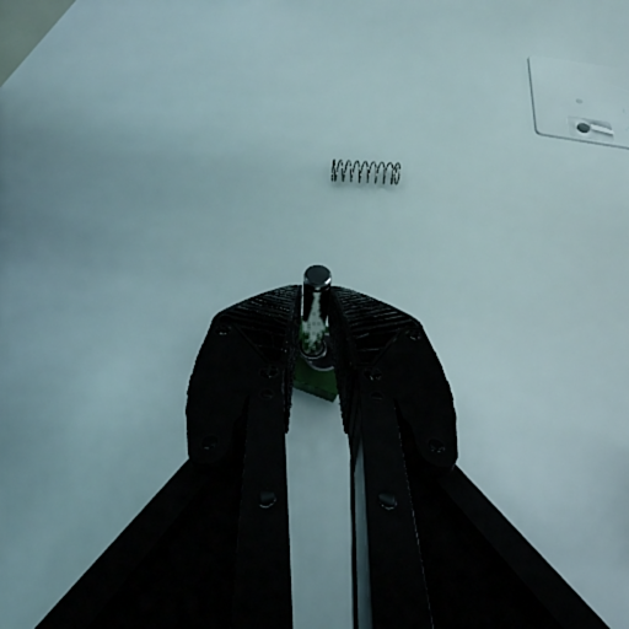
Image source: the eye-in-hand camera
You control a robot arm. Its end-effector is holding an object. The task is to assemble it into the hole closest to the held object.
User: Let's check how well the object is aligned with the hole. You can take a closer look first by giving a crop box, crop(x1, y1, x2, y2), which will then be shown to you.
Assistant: crop(240, 270, 370, 400)
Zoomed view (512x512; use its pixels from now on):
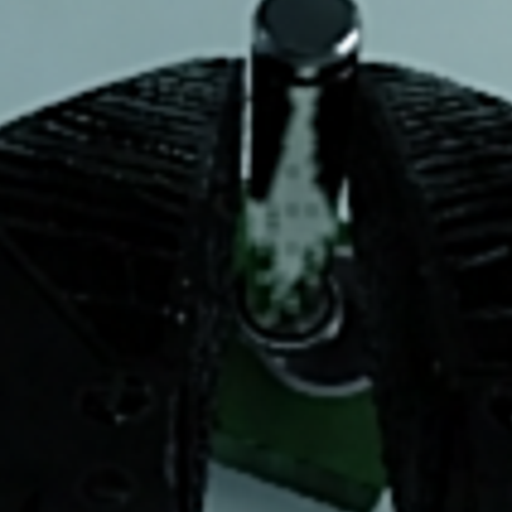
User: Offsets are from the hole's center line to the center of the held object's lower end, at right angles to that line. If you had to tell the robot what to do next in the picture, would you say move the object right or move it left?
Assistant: I'd say move it right.
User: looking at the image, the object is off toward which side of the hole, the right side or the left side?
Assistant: the left side
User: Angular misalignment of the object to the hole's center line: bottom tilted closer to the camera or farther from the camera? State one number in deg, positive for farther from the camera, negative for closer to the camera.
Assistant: -12
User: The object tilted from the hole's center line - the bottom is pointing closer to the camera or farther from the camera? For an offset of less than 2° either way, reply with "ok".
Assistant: Closer
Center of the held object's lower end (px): (286, 308)
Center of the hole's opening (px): (328, 318)
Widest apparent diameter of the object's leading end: 114 px
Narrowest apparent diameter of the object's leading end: 99 px
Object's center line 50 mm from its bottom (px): (304, 65)
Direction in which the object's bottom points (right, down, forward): [-0.04, 0.57, 0.82]
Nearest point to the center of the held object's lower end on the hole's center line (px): (330, 311)
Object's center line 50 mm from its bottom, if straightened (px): (299, 157)
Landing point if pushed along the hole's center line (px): (285, 315)
